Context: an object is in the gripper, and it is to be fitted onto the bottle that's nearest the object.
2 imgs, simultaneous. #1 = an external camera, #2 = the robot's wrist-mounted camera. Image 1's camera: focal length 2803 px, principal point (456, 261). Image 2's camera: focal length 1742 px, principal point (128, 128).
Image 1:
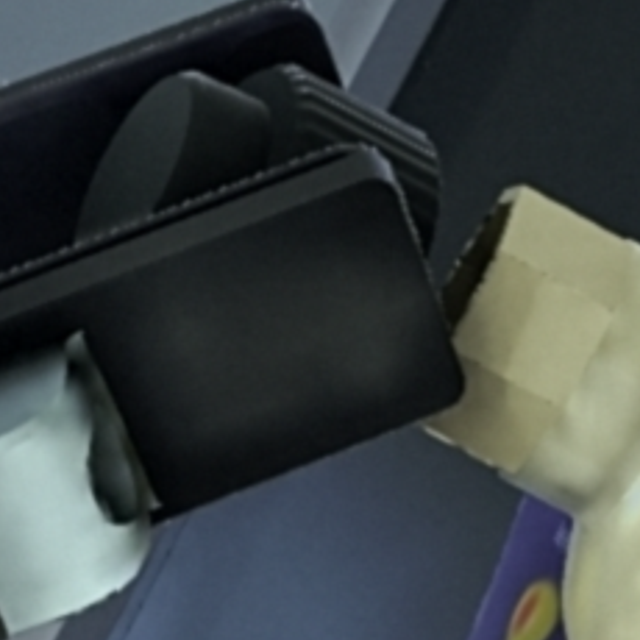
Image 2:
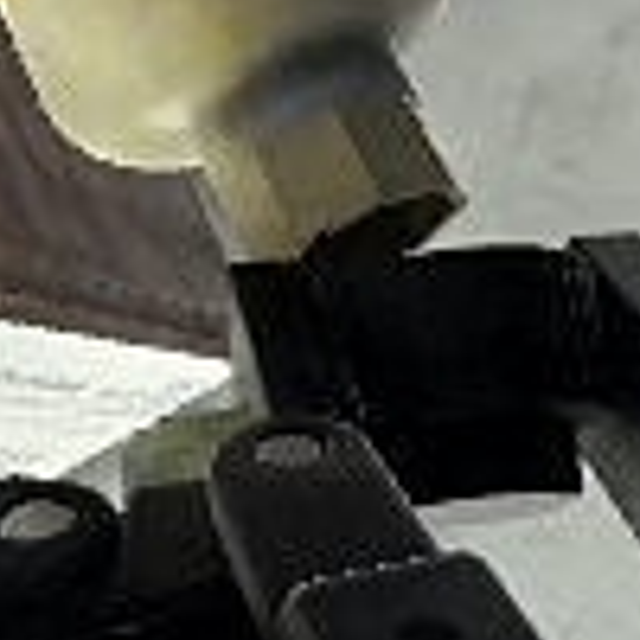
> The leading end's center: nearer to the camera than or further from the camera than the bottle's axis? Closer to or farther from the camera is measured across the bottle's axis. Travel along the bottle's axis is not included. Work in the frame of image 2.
nearer
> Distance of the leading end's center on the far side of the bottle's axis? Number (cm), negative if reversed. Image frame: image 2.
-0.31
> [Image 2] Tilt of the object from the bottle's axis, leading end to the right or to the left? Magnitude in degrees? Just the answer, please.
18 degrees right
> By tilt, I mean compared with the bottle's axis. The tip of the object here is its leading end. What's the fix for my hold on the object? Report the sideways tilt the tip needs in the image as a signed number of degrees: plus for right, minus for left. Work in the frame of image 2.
-18°
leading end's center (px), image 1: (346, 281)
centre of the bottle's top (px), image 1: (454, 299)
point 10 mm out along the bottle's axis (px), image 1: (346, 240)
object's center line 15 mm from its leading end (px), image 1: (191, 204)
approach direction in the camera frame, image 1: [0.87, 0.47, 0.12]
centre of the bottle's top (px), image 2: (367, 244)
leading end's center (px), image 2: (440, 289)
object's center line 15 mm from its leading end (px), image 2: (467, 449)
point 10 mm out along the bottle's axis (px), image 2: (414, 334)
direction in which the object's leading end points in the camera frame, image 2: [-0.10, -0.93, 0.36]
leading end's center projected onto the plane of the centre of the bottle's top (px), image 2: (401, 216)
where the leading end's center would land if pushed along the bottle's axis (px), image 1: (432, 327)
